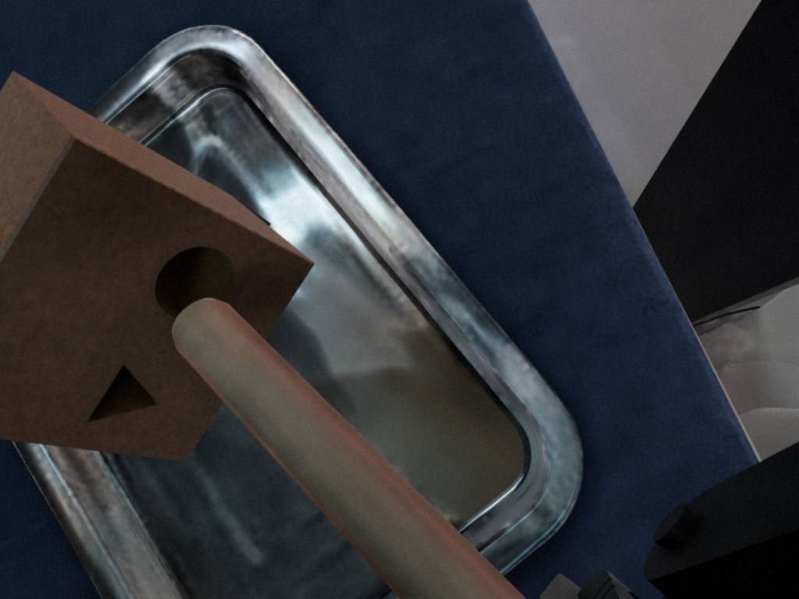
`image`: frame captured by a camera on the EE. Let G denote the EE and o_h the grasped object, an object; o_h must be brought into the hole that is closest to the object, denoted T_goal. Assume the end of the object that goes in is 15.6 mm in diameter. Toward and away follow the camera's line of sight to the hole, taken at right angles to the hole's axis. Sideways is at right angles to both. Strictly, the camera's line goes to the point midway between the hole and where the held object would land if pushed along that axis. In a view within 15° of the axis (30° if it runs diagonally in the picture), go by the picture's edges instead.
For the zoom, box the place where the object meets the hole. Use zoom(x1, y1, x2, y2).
zoom(20, 130, 350, 460)
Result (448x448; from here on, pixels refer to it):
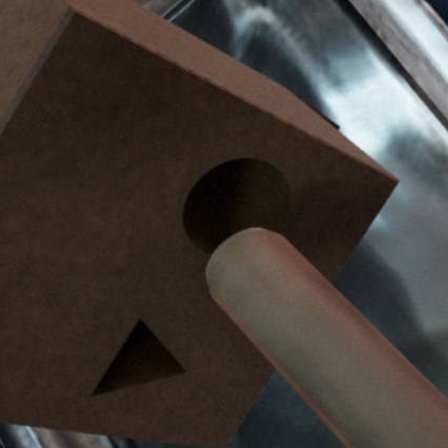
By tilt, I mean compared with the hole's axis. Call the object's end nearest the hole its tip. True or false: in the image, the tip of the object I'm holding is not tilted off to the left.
False
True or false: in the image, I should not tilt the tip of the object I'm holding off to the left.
True
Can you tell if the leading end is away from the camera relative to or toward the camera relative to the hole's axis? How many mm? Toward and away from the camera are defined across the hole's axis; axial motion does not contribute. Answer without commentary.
toward, 5.9 mm
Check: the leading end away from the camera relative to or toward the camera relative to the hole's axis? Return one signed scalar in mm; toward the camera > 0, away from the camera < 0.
5.9
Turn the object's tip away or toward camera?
away
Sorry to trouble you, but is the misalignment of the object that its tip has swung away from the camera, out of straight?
No
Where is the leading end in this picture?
(234, 252)
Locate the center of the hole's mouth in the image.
(238, 208)
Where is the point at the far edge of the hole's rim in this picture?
(266, 242)
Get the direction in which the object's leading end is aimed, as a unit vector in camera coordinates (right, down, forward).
[-0.70, -0.57, 0.43]
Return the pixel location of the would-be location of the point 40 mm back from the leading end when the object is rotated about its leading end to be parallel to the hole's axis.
(345, 386)
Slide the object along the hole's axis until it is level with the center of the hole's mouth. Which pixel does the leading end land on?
(197, 207)
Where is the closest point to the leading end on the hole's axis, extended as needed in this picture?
(277, 251)
